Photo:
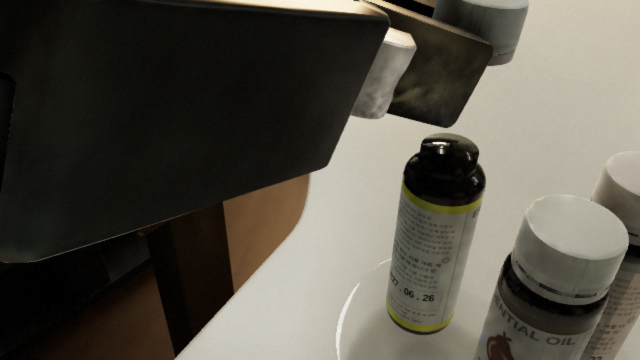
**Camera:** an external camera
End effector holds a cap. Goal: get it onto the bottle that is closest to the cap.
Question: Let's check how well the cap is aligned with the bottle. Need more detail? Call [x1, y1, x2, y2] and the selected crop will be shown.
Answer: [310, 20, 580, 290]
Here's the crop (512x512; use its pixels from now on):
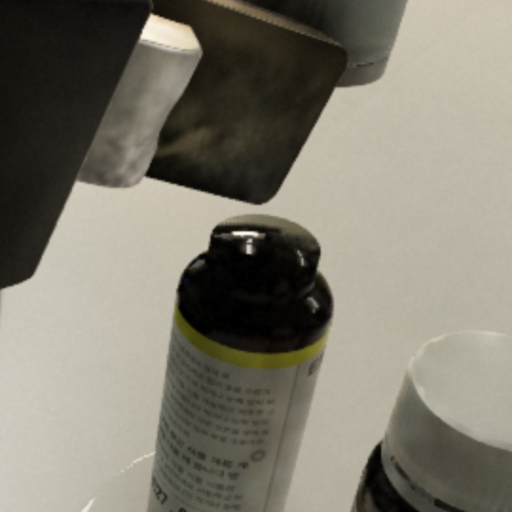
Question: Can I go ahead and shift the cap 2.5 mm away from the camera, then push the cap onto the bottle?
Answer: No. That move goes the wrong way. Tilt the cap's tail end 5 degrees left and 4 degrees towards the camera, pivoting on its leading end. Shift the cap 2.5 mm towards the camera. Then guide it straight on.
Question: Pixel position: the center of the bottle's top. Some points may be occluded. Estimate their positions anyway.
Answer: [265, 243]
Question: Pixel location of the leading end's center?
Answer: [302, 53]
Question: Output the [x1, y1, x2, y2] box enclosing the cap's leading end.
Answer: [221, 22, 384, 88]
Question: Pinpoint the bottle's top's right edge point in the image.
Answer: [321, 253]
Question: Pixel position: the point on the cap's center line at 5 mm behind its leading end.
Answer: [312, 17]
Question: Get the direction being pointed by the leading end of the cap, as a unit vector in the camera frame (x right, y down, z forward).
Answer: [-0.12, 0.81, 0.57]
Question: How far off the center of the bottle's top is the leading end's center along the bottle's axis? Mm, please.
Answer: 28.7 mm
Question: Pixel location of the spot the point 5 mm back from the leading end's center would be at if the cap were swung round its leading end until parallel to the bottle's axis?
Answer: [309, 17]
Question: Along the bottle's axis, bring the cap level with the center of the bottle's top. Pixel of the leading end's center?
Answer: [267, 234]
